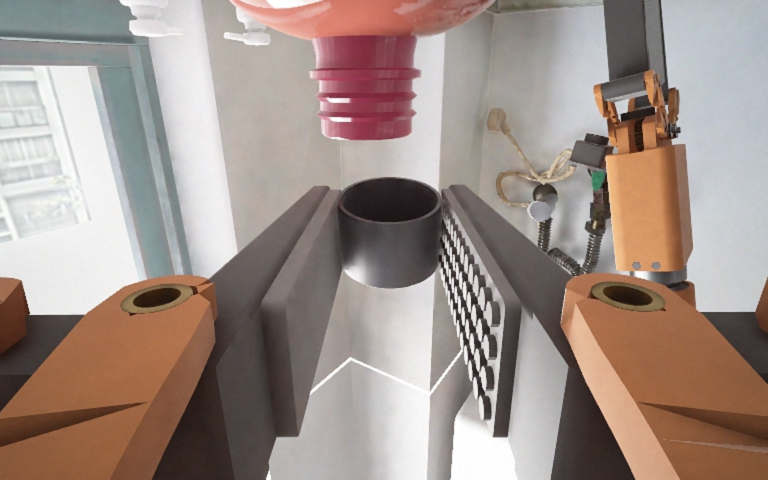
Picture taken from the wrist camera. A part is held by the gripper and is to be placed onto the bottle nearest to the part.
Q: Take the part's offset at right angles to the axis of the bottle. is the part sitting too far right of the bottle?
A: yes
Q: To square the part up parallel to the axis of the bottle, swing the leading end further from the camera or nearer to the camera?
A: Further
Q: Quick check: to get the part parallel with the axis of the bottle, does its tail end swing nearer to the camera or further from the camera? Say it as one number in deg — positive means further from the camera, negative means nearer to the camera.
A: -11
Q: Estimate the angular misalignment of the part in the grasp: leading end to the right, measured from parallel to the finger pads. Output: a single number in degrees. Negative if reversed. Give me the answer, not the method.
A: 0
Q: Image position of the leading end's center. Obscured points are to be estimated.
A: (389, 198)
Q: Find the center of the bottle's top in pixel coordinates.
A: (367, 134)
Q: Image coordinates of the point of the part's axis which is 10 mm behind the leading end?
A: (389, 233)
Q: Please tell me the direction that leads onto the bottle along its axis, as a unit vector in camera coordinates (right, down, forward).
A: [-0.01, -0.93, -0.36]
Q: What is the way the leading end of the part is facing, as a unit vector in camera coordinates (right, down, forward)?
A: [0.00, -0.85, -0.53]
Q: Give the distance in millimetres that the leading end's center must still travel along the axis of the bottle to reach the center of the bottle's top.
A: 14.4 mm
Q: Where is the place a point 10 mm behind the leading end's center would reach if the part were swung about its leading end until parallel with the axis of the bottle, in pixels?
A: (389, 236)
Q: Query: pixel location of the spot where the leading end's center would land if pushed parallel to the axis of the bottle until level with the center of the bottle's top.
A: (389, 137)
